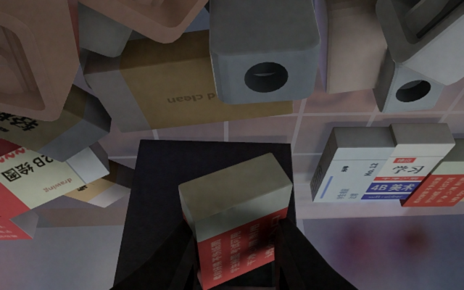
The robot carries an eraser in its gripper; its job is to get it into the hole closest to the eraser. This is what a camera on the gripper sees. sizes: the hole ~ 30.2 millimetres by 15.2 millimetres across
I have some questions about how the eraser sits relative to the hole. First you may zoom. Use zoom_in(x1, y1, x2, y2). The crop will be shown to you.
zoom_in(130, 100, 320, 290)
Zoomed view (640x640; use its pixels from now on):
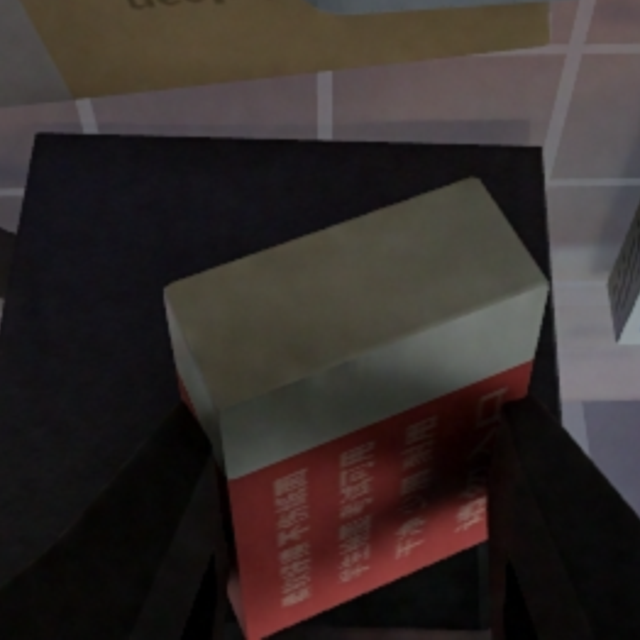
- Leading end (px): (351, 537)
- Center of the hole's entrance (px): (343, 550)
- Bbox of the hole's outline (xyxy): [189, 475, 493, 631]
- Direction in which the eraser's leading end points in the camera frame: [0.00, 0.65, 0.76]
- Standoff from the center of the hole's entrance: 0.4 cm
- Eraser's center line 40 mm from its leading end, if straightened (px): (361, 370)
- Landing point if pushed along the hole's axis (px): (350, 549)
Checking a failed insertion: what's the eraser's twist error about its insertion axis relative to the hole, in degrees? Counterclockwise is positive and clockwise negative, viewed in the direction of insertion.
26°
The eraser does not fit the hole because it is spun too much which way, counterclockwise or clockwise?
counterclockwise
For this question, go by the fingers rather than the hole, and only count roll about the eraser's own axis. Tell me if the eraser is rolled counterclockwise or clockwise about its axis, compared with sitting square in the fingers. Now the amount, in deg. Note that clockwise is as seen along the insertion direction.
Counterclockwise, 26 degrees
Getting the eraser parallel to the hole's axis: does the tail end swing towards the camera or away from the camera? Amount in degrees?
Towards, 7 degrees
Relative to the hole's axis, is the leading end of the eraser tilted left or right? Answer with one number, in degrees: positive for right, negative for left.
1
